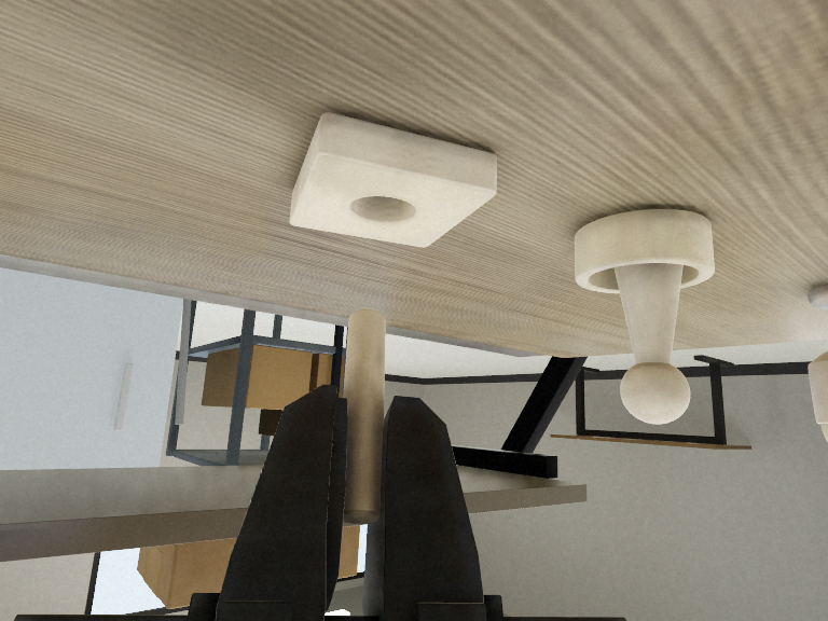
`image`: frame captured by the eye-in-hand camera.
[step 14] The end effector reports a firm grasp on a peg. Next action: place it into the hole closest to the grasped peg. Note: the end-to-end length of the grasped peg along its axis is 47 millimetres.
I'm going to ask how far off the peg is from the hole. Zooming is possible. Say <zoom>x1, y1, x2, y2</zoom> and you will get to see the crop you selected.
<zoom>190, 170, 580, 560</zoom>
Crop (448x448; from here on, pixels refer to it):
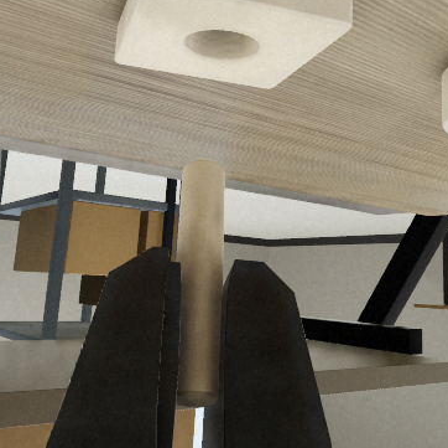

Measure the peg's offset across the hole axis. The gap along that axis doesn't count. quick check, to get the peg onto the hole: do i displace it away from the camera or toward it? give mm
away from the camera, 4 mm

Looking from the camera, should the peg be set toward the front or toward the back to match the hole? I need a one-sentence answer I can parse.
It should be set toward the back.

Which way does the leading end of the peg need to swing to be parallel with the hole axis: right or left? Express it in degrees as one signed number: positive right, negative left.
+1

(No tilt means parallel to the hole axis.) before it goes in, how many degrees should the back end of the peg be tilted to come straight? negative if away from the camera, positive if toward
-25°

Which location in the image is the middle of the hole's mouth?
[221, 47]

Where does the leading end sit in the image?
[203, 170]

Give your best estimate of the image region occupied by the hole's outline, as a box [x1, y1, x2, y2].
[183, 31, 259, 62]

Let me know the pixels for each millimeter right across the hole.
4.4

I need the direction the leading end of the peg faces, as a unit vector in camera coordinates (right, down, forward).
[-0.02, -0.80, 0.60]

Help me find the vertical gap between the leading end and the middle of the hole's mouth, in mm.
30 mm

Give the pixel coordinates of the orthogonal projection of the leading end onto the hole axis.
[213, 174]

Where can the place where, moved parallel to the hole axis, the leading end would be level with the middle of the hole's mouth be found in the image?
[213, 39]
